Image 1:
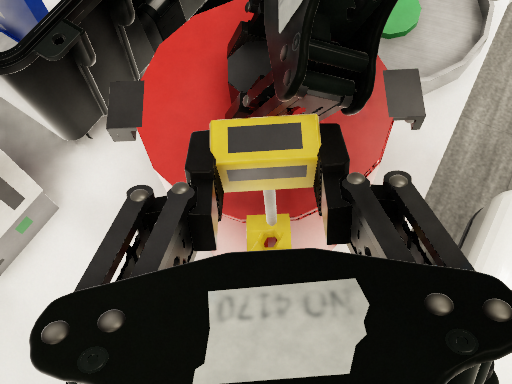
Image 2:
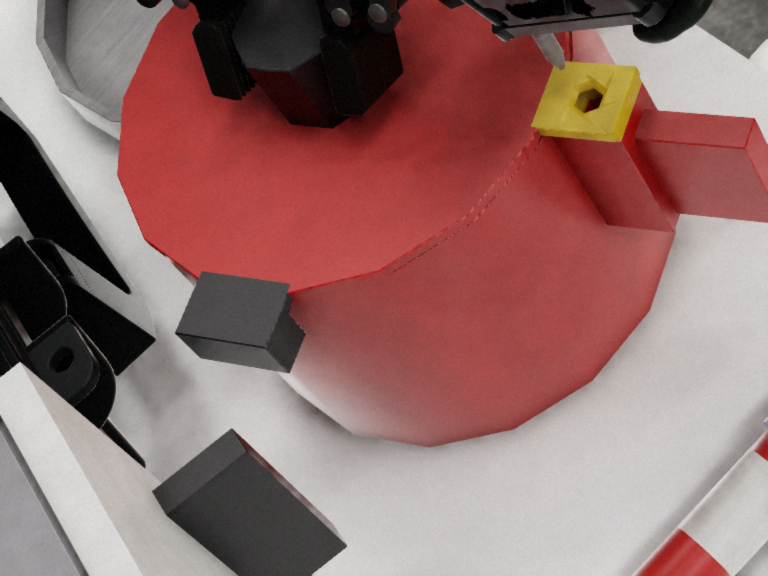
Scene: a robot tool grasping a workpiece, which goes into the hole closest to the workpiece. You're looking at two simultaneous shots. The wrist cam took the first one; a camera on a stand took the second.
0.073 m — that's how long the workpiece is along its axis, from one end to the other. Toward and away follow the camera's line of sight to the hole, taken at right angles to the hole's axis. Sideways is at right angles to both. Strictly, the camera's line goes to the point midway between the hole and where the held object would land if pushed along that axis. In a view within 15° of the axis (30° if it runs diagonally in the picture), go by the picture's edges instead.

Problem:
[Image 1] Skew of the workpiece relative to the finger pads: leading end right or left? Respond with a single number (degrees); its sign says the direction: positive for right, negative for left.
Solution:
0
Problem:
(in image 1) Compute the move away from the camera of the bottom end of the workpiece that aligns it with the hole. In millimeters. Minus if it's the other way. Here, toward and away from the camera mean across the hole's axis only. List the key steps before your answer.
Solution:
Image 1: leading end at [272, 224], hole at [268, 239]
Image 2: leading end at [562, 67], hole at [586, 97]
Let g be the gap along the axis, d the offset away from image 1's camera, and s the offset to the right in image 1
s ≈ 1.8 mm
In image 1 it looks 5.6 mm out along the axis: 0.3 g + 0.95 d - 0.01 s = 5.6
In image 2 it looks 8.1 mm out along the axis: 0.64 g + 0.51 d + 0.57 s = 8.1
Solving: g = 8.5 mm, d = 3.2 mm
Answer: -3.2
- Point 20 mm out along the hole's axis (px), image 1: [267, 223]
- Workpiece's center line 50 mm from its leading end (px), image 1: [267, 172]
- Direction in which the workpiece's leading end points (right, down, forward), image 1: [0.05, 0.37, 0.93]
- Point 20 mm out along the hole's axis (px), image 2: [555, 44]
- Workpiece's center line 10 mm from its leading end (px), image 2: [546, 41]
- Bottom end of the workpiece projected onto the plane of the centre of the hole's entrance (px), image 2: [575, 89]
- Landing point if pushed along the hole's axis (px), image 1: [272, 231]
